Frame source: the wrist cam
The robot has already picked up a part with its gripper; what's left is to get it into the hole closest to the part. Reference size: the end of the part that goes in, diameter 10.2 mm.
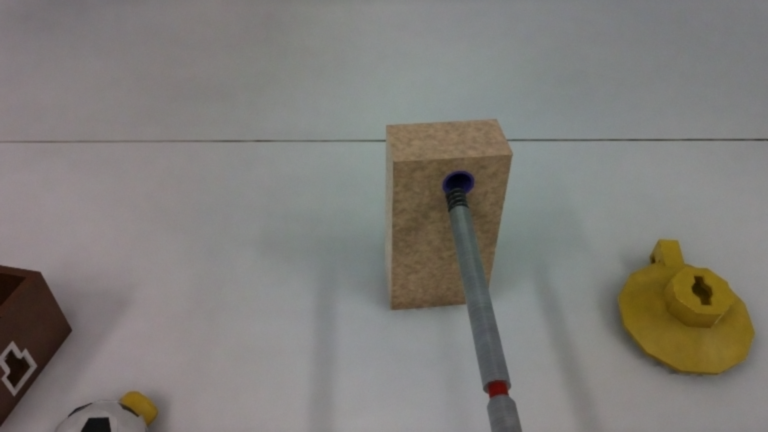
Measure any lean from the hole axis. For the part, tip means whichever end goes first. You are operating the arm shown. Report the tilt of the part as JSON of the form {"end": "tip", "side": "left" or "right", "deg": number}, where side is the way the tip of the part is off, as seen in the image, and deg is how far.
{"end": "tip", "side": "right", "deg": 3}

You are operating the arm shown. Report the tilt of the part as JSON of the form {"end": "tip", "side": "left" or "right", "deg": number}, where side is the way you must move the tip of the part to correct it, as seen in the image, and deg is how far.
{"end": "tip", "side": "left", "deg": 3}

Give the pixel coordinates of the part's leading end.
(454, 191)

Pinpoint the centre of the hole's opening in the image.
(458, 184)

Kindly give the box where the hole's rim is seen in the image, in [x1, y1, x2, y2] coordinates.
[445, 173, 471, 194]

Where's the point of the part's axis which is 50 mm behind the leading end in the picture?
(470, 263)

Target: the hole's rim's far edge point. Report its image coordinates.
(461, 193)

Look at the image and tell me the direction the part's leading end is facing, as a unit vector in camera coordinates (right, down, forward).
[-0.05, -0.66, 0.75]

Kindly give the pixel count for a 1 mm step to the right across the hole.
2.0

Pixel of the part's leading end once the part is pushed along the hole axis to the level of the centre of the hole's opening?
(452, 185)

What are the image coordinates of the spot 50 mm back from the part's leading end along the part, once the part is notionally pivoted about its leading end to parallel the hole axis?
(477, 262)
